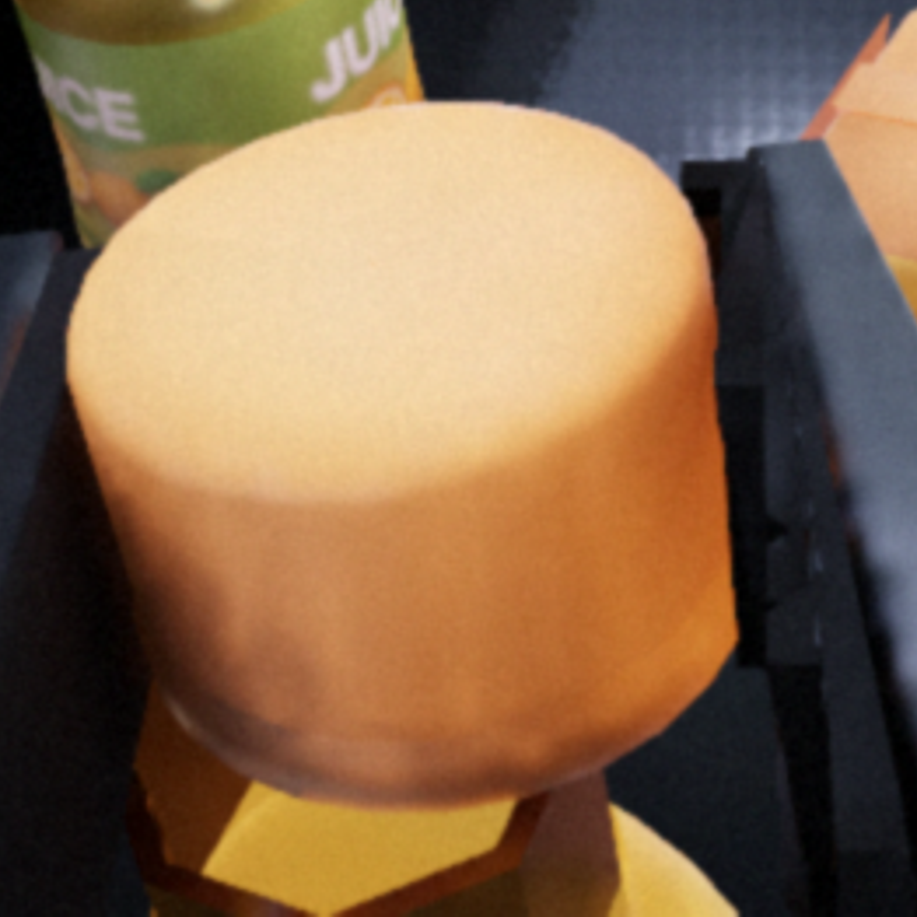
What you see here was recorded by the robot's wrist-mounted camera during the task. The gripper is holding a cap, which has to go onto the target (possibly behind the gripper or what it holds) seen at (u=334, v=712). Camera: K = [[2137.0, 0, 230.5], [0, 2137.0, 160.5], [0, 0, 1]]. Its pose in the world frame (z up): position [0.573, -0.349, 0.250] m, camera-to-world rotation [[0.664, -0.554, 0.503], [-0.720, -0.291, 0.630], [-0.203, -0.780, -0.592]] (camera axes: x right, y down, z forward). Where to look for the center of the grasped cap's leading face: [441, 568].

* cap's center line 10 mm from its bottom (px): [407, 416]
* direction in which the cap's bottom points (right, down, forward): [0.22, 0.83, 0.52]
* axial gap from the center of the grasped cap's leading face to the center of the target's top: 6 mm
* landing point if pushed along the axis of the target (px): [457, 642]
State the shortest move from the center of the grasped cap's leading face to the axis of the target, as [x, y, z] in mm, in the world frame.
[-7.1, 2.5, 0.0]
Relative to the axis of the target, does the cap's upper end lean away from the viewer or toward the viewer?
away
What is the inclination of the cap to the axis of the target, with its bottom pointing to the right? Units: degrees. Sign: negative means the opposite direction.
0
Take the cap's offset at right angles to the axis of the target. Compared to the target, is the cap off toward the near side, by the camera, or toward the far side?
Toward the far side, 3 mm.
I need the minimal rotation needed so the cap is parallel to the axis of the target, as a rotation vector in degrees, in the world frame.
[4, -3, 0]
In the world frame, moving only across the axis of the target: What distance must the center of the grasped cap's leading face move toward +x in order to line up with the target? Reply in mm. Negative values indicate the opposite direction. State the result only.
-7
